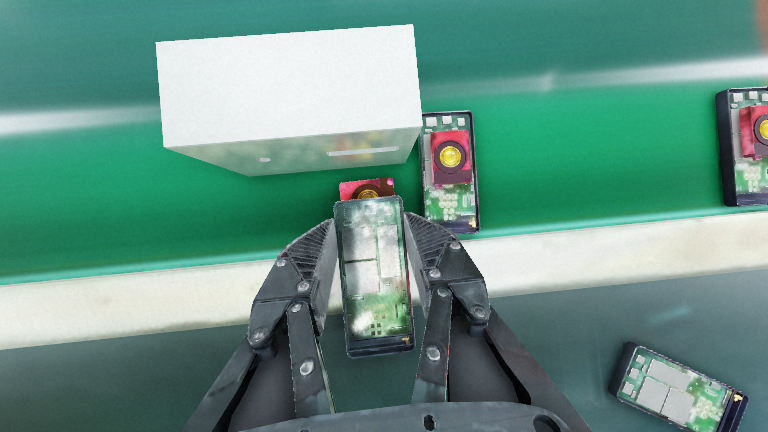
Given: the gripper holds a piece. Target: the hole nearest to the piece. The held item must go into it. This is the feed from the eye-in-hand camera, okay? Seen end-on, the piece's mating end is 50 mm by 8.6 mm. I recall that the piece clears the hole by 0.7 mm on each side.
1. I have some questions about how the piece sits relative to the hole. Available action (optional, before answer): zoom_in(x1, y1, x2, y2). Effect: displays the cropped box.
zoom_in(190, 60, 550, 420)
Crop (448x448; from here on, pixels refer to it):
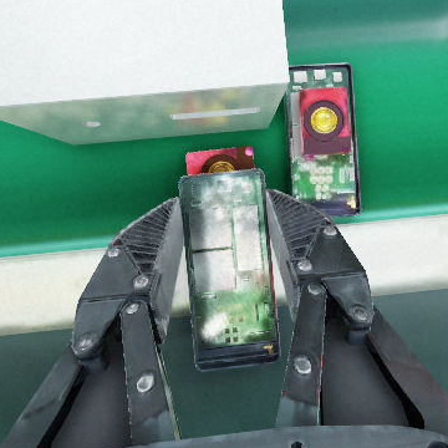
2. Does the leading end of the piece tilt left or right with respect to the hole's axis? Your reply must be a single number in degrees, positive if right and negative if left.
-1
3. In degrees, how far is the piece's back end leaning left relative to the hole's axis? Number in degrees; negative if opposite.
-1
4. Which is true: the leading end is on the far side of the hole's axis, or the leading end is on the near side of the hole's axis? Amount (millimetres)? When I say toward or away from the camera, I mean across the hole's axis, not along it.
Unclear from this view: probably between 3.0 mm to the near side and 8.0 mm to the far side. A closer look or another angle would help.
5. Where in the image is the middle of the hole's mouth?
(215, 113)
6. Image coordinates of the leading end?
(221, 172)
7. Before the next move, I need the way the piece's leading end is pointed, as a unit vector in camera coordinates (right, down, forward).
[-0.10, -0.99, 0.00]
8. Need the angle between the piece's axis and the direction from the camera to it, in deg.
85°
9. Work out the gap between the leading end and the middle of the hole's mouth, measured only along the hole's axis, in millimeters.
33.8 mm
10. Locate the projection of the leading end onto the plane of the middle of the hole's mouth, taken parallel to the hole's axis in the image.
(216, 115)
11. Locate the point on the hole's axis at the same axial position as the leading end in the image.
(221, 171)
